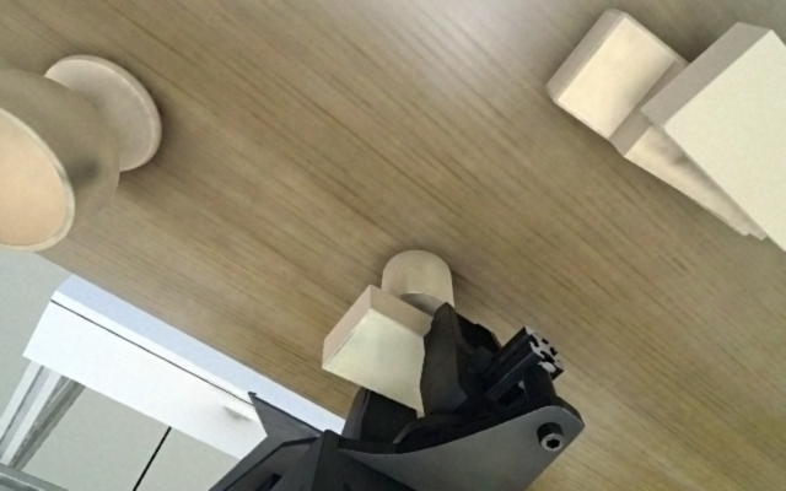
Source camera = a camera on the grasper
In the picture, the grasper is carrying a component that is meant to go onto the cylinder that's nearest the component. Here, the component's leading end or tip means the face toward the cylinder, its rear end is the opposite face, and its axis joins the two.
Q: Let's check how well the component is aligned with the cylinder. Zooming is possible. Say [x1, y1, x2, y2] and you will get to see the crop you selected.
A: [270, 231, 530, 491]
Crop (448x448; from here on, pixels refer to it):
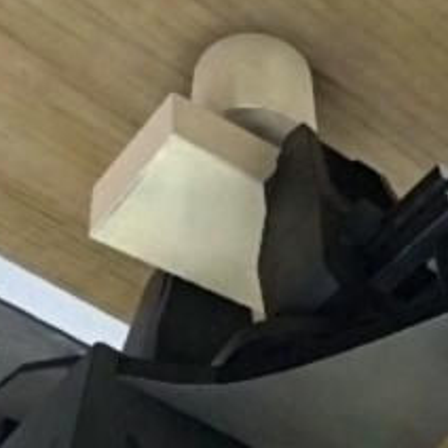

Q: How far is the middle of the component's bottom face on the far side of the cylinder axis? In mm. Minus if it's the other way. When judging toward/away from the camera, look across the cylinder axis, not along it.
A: 5.5

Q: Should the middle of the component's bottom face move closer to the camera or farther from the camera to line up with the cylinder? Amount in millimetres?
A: Closer, 5.5 mm

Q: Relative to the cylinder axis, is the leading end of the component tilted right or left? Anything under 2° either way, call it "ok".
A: Left

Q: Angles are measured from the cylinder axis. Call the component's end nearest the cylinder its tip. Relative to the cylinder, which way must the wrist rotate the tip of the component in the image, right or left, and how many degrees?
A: Right, 6 degrees

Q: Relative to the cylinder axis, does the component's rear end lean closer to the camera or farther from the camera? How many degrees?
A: Closer, 1°

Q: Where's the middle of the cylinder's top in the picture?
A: (252,160)

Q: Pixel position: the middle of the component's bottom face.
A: (250,200)

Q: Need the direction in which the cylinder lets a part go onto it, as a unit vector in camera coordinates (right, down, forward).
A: [0.05, -0.53, 0.85]

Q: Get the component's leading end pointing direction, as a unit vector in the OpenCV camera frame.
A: [-0.05, -0.51, 0.86]

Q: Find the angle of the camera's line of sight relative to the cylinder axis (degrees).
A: 41°

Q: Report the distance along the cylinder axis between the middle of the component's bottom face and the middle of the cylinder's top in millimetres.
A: 6.8 mm

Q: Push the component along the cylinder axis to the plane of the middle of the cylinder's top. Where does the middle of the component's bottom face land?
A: (250,178)

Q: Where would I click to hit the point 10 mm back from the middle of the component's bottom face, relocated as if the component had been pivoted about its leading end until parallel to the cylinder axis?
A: (250,234)
